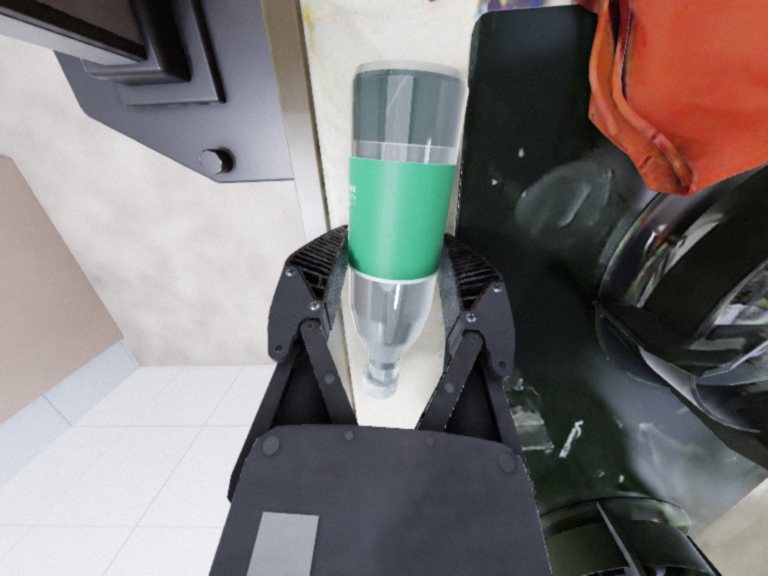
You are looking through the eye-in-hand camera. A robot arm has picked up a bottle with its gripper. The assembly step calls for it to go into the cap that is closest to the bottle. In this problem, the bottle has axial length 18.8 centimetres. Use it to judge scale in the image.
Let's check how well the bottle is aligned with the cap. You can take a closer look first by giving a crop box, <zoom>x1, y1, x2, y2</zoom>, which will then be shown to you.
<zoom>310, 260, 450, 400</zoom>
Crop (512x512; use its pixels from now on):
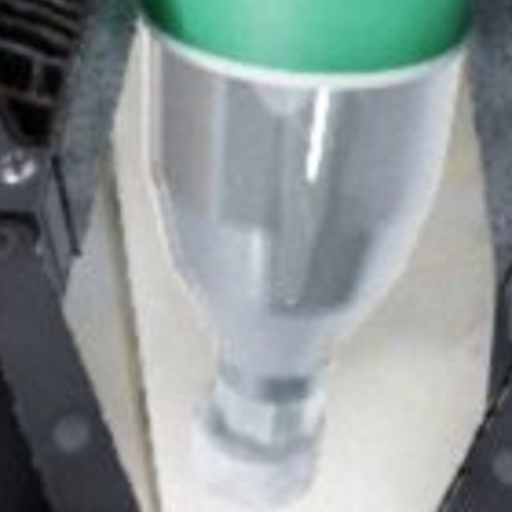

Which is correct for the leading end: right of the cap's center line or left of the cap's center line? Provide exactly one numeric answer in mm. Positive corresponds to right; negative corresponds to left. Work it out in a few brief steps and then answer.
Leading end at (269, 402), cap at (260, 412)
Gap along the axis ≈ 2.8 mm
Pushed straight in, it lands at (268, 412)
Its miss has a component of 8.6 px right
Scale that way ≈ 4.52 px/mm
Offset = 8.6 / 4.52 = 1.9 mm
=> 1.9

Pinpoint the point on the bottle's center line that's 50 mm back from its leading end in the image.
(286, 215)

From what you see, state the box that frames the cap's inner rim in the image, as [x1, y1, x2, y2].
[203, 371, 315, 457]

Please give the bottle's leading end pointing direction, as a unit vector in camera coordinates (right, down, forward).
[-0.07, 0.88, 0.47]
